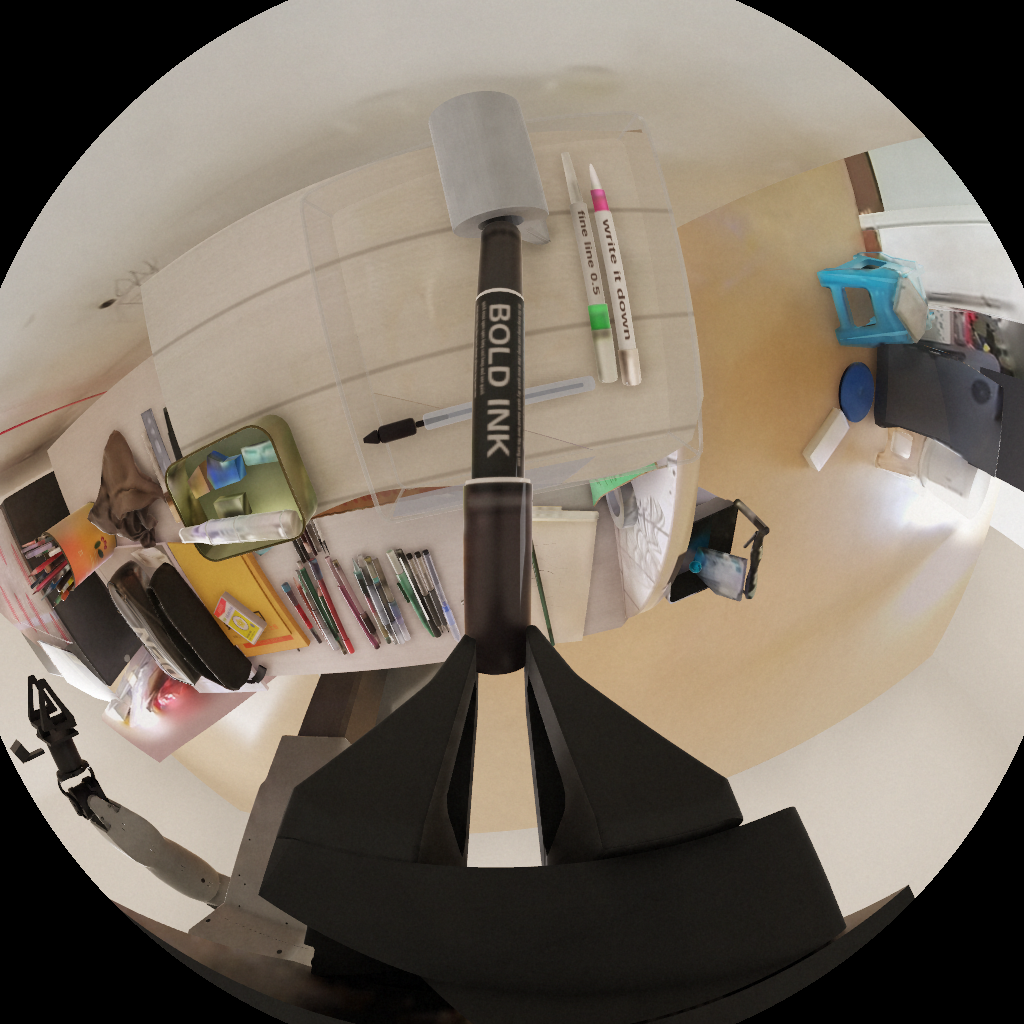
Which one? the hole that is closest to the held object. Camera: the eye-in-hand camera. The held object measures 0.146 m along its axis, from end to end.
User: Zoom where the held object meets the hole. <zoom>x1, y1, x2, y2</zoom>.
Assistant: <zoom>380, 150, 620, 390</zoom>
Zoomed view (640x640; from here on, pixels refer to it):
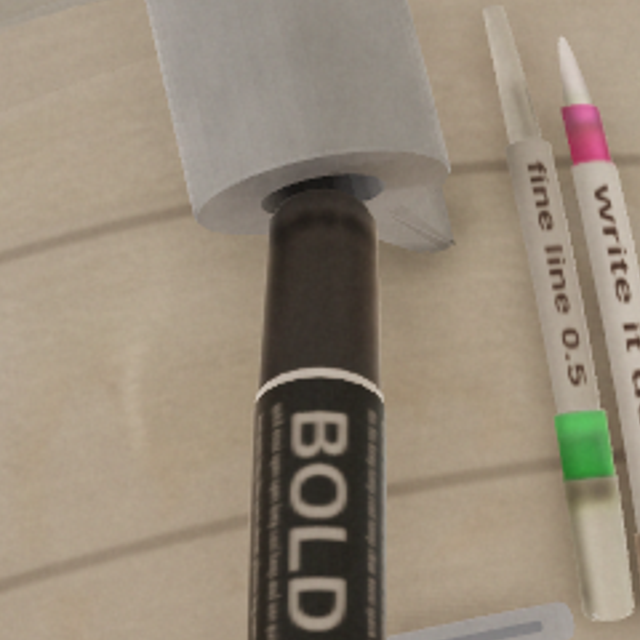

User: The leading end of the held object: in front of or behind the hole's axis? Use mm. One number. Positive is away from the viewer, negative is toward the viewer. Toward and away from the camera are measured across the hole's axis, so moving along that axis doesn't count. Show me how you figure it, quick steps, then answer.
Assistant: Leading end at [325, 214], hole at [323, 195]
Gap along the axis ≈ 4.6 mm
Pushed straight in, it lands at [318, 184]
Its miss has a component of 11.4 px toward the viewer
Scale that way ≈ 2.02 px/mm
Offset = 11.4 / 2.02 = 5.6 mm
=> -5.6

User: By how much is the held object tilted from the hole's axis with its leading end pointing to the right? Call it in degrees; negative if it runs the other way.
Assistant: 9

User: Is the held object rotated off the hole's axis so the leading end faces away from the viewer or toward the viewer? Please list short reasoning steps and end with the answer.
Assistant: If it were straight, the held object would be seen about 74° from end-on
It's seen about 47° from end-on
Its back end leans 74 - 47 = 27° toward the viewer, so its leading end points away from the viewer
=> away
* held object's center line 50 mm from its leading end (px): [320, 529]
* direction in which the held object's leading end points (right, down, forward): [0.00, -1.00, 0.02]
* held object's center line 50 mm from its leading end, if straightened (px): [398, 556]
